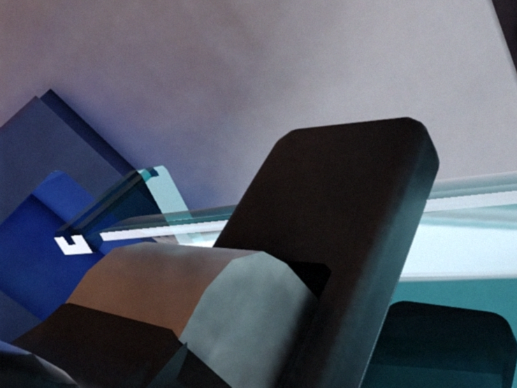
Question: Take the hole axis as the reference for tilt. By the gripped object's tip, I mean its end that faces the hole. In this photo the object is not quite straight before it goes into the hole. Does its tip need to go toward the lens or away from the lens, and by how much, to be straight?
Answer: Away from the lens, 19°
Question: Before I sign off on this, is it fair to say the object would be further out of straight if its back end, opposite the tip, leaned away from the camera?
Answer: Yes
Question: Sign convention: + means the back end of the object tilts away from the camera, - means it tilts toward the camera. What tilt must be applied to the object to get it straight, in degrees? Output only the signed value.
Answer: -19
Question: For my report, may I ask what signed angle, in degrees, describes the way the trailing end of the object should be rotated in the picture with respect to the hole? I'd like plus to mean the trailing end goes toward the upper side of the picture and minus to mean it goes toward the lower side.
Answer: -4°
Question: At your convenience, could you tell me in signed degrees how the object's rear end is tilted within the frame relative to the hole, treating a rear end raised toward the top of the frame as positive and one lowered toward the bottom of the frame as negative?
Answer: +4°
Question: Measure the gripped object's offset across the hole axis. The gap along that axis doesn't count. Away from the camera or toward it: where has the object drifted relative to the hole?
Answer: Away from it
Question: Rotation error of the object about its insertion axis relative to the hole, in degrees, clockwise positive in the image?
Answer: +13
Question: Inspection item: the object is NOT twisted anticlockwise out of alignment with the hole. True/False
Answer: True
